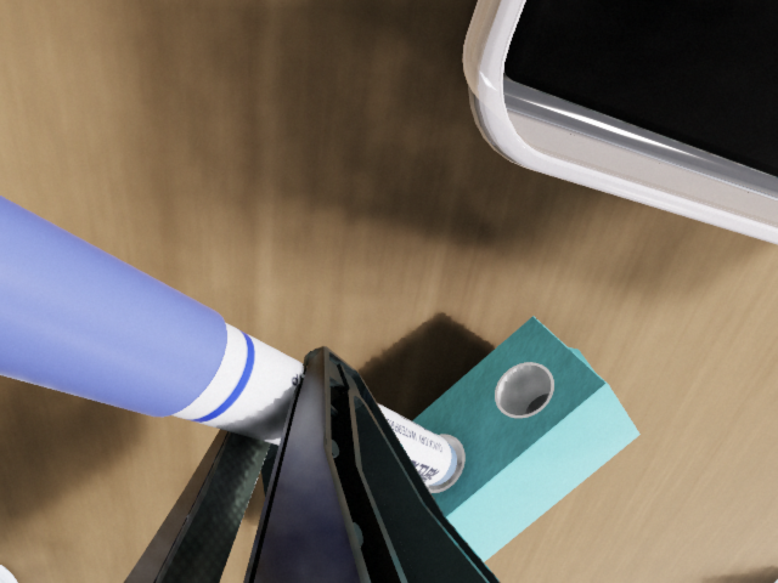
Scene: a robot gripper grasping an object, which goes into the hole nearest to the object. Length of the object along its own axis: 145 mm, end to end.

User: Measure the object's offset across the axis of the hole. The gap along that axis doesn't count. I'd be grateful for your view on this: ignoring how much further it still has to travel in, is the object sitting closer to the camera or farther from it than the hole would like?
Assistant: closer
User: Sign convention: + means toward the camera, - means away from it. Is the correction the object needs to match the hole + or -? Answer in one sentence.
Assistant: The correction is -.
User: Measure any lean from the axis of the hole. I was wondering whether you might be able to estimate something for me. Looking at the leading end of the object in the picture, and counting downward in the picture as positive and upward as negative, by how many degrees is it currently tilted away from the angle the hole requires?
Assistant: -3.9°
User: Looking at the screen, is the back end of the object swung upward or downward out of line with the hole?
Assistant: downward
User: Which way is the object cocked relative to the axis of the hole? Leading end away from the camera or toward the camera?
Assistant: away
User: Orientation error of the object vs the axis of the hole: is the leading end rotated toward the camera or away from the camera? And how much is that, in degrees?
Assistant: away, 8.9°
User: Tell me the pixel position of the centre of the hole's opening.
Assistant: [437, 462]
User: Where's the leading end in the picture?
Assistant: [436, 463]
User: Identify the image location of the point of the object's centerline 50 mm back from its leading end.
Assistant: [358, 432]
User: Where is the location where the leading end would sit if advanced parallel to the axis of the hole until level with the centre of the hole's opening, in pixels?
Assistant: [442, 466]
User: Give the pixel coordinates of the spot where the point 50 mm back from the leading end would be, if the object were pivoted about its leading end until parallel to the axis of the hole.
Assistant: [345, 409]
